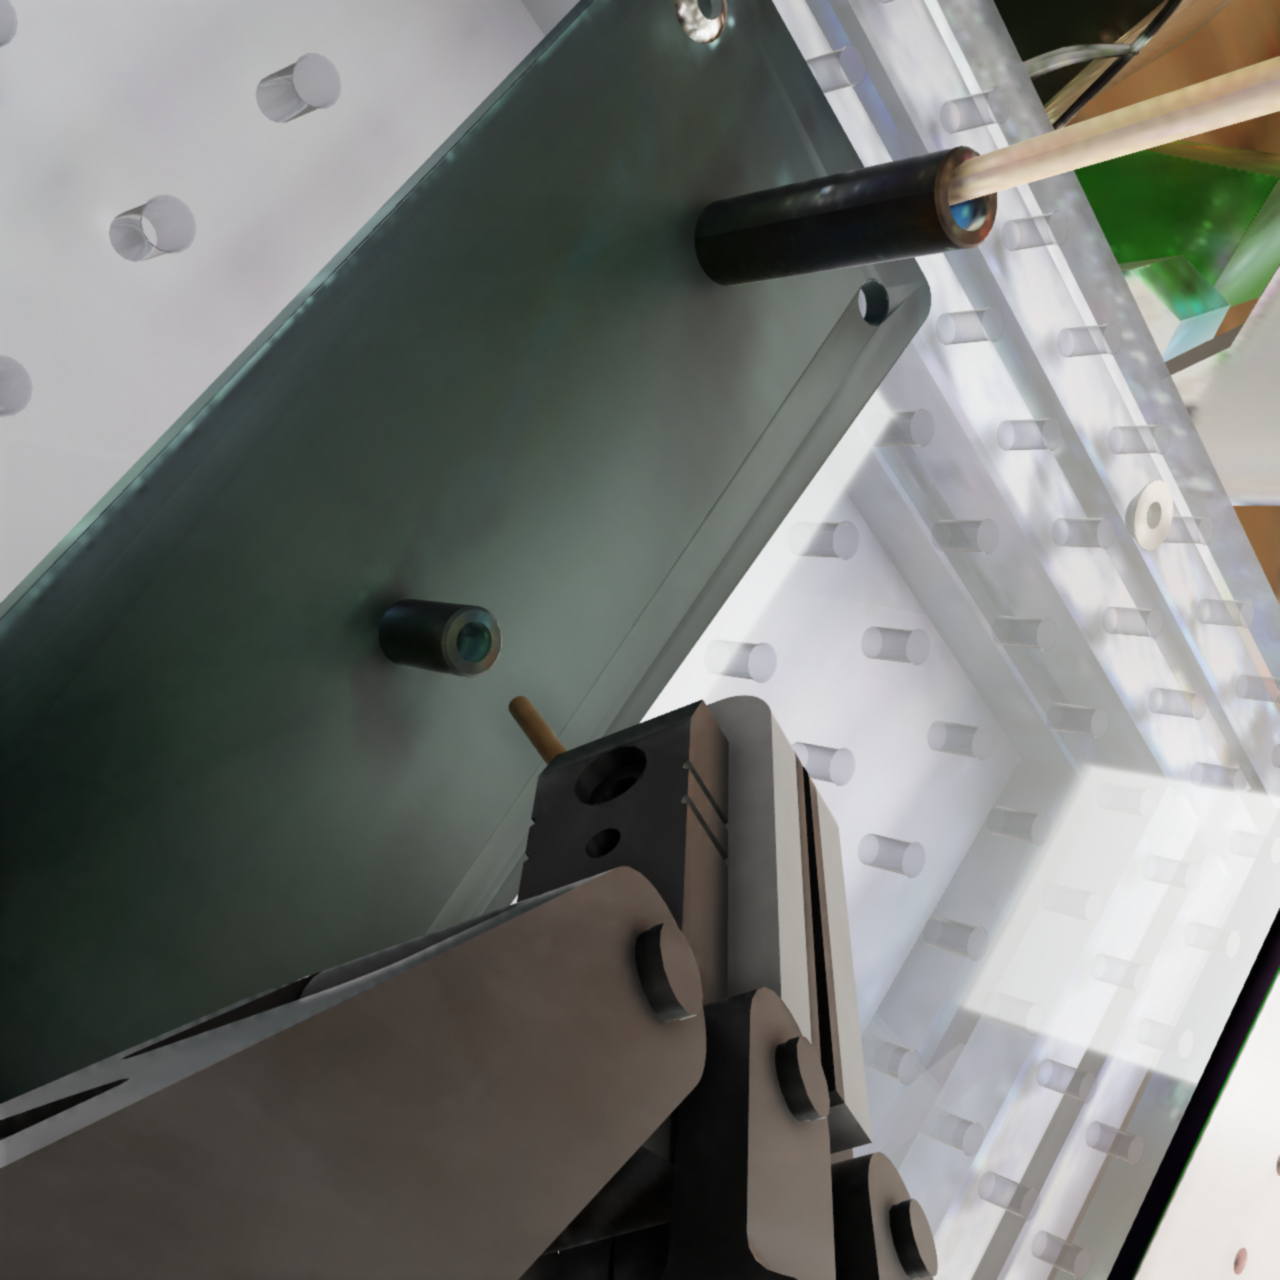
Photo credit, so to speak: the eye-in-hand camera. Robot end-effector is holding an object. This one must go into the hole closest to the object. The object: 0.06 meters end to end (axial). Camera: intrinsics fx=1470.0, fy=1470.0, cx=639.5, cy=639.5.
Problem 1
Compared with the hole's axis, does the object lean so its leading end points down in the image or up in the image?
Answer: up
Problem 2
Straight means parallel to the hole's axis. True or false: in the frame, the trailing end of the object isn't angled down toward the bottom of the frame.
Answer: False
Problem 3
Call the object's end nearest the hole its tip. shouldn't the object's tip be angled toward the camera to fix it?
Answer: yes
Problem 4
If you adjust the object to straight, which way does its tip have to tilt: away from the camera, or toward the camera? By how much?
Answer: Toward the camera, 14 degrees
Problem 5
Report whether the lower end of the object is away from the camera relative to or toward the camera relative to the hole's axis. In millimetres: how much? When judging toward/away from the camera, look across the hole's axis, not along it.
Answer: away, 4.4 mm
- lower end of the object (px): x=518, y=705
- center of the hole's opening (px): x=474, y=642
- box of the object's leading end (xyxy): [508, 695, 529, 715]
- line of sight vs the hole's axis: 34°
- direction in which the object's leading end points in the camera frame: [-0.36, -0.35, 0.86]
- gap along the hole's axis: 4.2 mm
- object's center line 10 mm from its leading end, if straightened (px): x=574, y=716
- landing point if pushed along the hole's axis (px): x=497, y=701
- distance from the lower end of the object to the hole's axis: 7.5 mm
